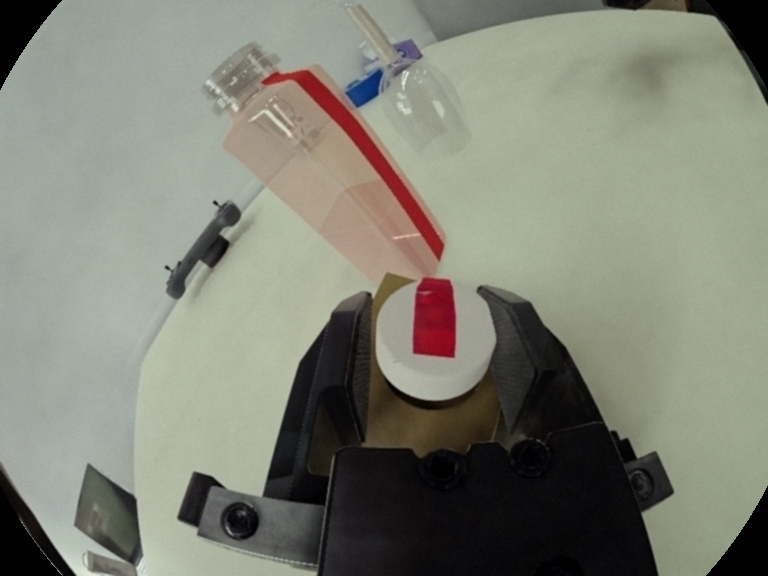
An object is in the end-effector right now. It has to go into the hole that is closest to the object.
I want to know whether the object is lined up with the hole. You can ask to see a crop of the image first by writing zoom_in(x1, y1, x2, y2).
zoom_in(350, 260, 540, 450)
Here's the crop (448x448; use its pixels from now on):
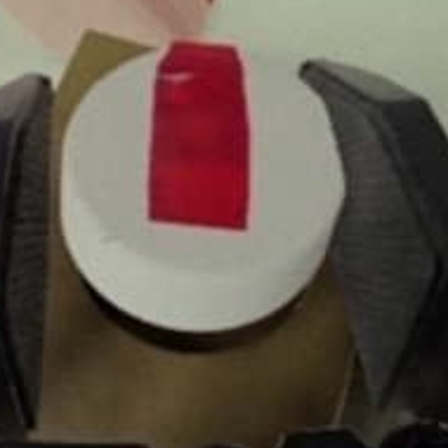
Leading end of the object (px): (198, 202)
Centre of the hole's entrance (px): (199, 229)
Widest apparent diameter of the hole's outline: 250 px
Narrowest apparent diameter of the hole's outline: 232 px
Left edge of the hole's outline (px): (75, 209)
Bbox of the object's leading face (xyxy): [62, 96, 331, 331]
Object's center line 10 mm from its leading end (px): (204, 165)
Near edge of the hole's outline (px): (178, 352)
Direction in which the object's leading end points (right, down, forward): [0.06, 0.66, 0.75]
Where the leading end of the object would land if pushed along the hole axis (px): (194, 232)
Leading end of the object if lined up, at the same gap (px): (204, 199)
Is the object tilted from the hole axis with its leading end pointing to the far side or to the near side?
Near side
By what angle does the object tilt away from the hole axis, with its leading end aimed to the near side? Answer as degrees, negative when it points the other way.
7
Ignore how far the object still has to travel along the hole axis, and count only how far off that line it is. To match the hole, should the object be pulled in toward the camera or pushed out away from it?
Pushed out
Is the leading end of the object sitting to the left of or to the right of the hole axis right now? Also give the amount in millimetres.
1 mm left
